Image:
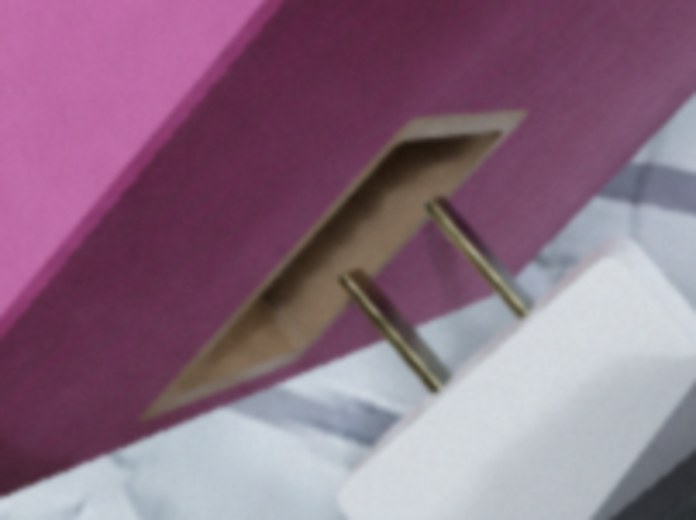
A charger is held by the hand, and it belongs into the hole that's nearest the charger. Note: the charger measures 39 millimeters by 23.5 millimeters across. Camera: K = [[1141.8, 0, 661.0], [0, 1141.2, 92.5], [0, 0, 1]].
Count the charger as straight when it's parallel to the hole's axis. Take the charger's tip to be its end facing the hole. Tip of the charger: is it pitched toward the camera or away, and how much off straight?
Toward, 10°
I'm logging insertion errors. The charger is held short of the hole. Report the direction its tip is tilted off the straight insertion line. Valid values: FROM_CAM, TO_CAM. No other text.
TO_CAM
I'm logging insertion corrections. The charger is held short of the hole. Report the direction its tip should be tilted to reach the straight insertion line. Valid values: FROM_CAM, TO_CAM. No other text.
FROM_CAM
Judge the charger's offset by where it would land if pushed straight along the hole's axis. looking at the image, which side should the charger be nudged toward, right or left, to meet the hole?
left
